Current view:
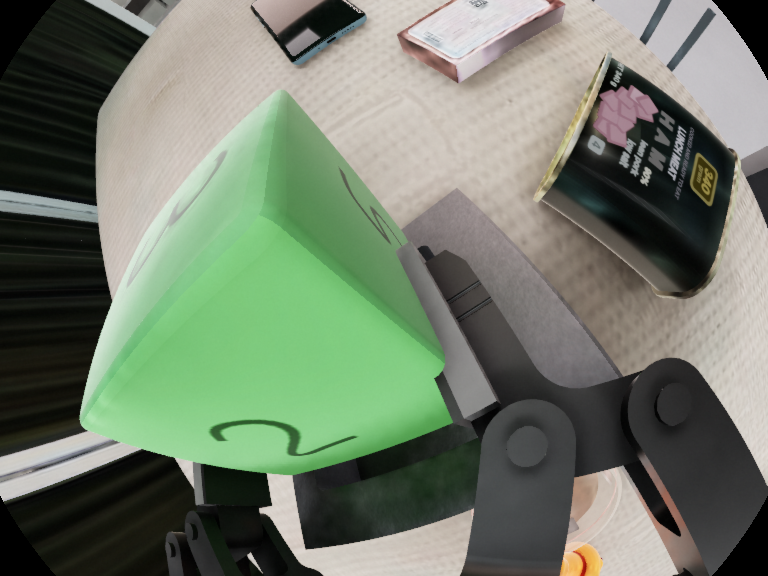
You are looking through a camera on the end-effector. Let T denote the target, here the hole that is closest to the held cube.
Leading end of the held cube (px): (348, 350)
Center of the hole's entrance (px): (374, 364)
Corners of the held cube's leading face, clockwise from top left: (272, 318), (400, 227), (494, 402), (292, 485)
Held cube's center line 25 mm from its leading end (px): (295, 320)
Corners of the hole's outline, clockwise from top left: (296, 334), (422, 238), (526, 410), (319, 500)
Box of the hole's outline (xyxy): [296, 238, 526, 500]
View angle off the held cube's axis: 42.8°
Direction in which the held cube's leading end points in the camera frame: [0.51, 0.48, 0.71]
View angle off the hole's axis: 42.2°
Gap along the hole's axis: 10 mm
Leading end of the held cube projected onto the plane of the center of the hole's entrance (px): (366, 360)

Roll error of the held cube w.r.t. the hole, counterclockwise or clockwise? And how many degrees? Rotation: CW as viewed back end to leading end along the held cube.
0.8° clockwise

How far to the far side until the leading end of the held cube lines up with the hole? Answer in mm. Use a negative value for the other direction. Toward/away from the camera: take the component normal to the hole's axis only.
-4

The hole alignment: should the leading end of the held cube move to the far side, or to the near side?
Near side

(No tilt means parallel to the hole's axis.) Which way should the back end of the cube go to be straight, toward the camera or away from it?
Away from the camera, by 5.0°.

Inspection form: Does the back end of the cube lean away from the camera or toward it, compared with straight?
The back end leans 5.0° toward the camera.
